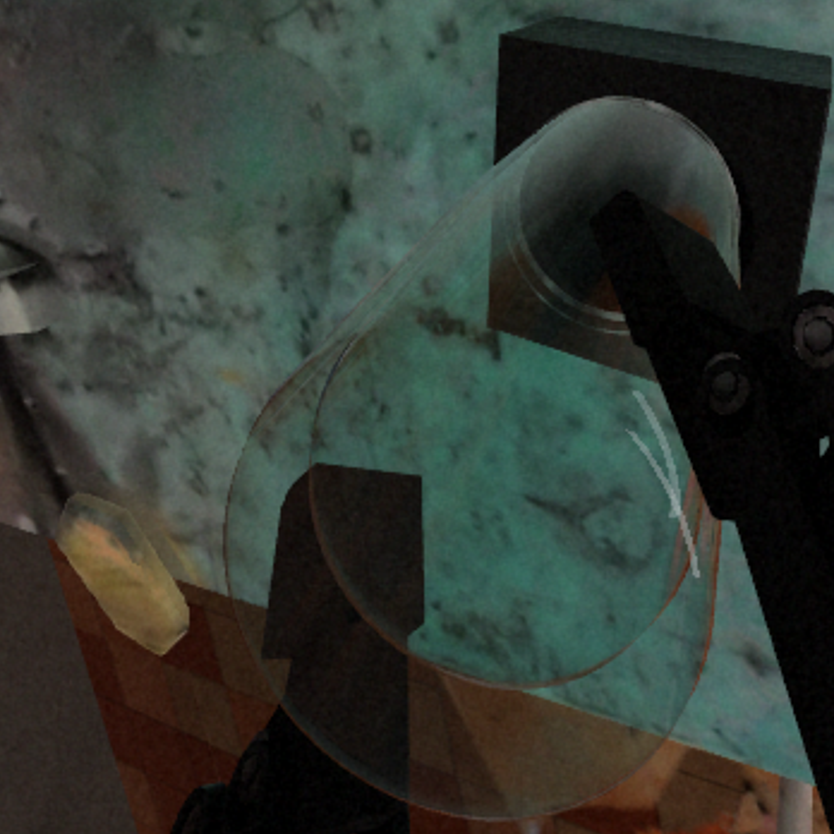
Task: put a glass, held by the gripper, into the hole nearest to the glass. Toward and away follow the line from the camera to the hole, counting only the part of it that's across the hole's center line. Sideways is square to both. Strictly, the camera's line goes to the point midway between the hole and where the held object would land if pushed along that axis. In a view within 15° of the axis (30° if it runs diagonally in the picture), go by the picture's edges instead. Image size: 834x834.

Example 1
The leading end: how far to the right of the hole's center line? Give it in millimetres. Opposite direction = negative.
-5.5

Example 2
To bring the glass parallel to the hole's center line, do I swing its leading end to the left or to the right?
right

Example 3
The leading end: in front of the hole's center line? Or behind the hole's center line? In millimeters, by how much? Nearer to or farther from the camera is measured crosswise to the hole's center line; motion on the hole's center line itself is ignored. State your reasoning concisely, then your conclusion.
Leading end at (622, 208), hole at (638, 219)
Gap along the axis ≈ 7.5 mm
Pushed straight in, it lands at (630, 197)
Its miss has a component of 12.7 px toward the viewer
Scale that way ≈ 2.95 px/mm
Offset = 12.7 / 2.95 = 4.3 mm
Answer: in front, 4.3 mm

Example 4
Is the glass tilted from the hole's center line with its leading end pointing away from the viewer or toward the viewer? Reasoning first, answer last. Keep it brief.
If it were straight, the glass would be seen about 32° from end-on
It's seen about 21° from end-on
Its rear end leans 32 - 21 = 11° toward the viewer, so its leading end points away from the viewer
Answer: away

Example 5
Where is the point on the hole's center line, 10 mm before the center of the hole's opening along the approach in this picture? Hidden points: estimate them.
(627, 235)
